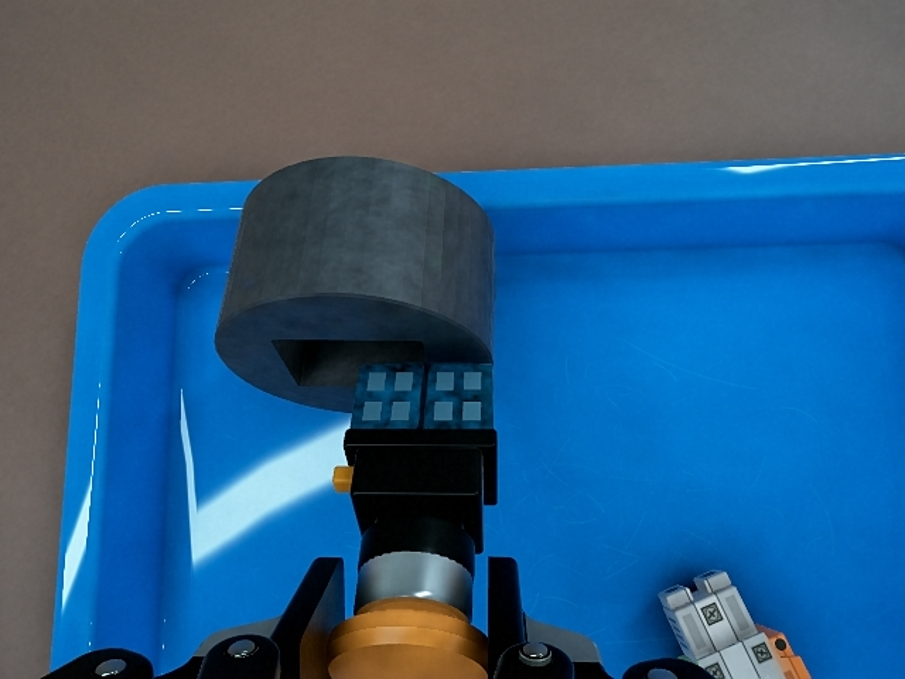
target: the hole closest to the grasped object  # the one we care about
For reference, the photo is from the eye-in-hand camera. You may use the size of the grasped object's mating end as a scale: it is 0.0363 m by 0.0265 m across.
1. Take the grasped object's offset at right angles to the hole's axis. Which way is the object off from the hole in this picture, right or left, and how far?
Right, 20.8 mm
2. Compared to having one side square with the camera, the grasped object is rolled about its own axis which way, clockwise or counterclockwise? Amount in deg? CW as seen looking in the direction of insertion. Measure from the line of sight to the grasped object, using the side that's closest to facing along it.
7° counterclockwise
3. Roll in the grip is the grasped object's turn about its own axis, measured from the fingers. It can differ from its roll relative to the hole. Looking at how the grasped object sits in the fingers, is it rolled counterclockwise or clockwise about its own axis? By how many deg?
1° counterclockwise
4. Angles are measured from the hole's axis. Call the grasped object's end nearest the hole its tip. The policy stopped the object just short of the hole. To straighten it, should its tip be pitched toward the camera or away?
Its tip should be pitched toward the camera.
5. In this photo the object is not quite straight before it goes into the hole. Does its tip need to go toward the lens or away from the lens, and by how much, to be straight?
Toward the lens, 17°
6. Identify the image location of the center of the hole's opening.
x=355, y=365
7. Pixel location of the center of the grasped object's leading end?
x=430, y=380
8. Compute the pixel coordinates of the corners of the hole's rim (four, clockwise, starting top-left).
x=269, y=339, x=422, y=341, x=432, y=388, x=298, y=386
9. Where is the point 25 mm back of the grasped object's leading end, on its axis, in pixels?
x=424, y=456
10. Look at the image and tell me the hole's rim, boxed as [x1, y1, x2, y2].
[269, 339, 432, 388]
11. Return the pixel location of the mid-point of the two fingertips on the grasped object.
x=416, y=599
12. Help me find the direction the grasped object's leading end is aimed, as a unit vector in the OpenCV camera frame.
[0.04, -0.72, 0.69]
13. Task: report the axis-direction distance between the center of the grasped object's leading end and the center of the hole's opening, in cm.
0.31
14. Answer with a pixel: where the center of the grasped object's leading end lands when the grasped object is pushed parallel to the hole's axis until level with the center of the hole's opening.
x=431, y=370
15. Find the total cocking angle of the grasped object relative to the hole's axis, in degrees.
17
